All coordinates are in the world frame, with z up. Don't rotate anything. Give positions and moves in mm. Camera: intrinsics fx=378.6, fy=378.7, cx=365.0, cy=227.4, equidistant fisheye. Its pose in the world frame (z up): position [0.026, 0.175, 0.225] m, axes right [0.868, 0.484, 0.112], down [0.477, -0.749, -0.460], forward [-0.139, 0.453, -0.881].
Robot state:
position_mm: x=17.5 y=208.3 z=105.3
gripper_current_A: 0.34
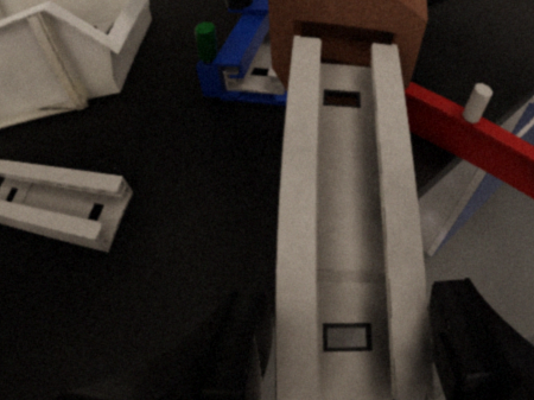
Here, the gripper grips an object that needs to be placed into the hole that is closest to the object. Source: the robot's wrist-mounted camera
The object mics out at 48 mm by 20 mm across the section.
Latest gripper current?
0.34 A
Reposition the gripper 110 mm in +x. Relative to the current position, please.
x=110.0 y=0.0 z=0.0
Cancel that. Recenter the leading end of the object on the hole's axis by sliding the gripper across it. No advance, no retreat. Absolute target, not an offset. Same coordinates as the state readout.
x=16.1 y=207.7 z=105.2
